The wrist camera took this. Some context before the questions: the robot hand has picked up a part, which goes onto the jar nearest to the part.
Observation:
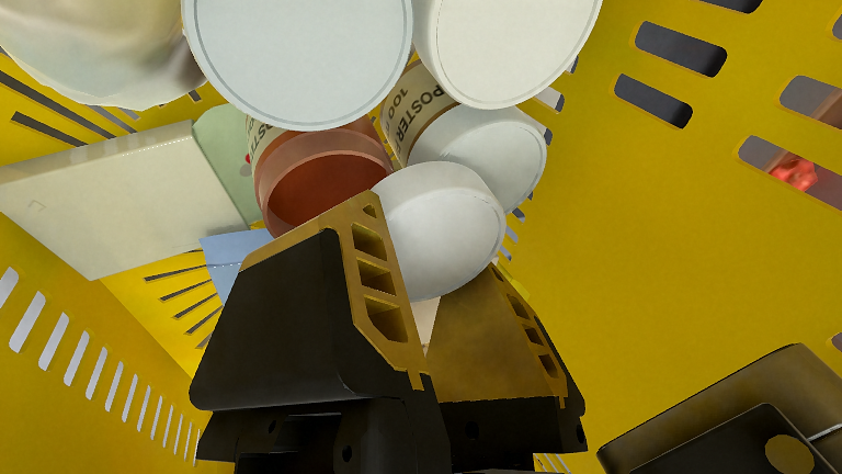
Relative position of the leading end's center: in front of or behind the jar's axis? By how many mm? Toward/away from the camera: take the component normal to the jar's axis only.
Behind, 12.6 mm

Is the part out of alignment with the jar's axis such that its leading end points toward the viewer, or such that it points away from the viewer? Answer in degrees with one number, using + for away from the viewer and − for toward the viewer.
+3

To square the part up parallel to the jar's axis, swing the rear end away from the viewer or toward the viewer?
Away
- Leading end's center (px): [420, 224]
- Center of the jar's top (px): [335, 208]
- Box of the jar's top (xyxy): [262, 150, 400, 255]
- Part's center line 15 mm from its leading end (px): [435, 252]
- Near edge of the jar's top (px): [307, 156]
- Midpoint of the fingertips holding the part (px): [420, 228]
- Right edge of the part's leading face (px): [488, 196]
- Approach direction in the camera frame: [-0.35, -0.71, 0.62]
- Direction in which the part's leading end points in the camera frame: [-0.33, -0.67, 0.66]
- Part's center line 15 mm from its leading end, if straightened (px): [436, 254]
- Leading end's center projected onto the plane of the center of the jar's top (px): [410, 203]
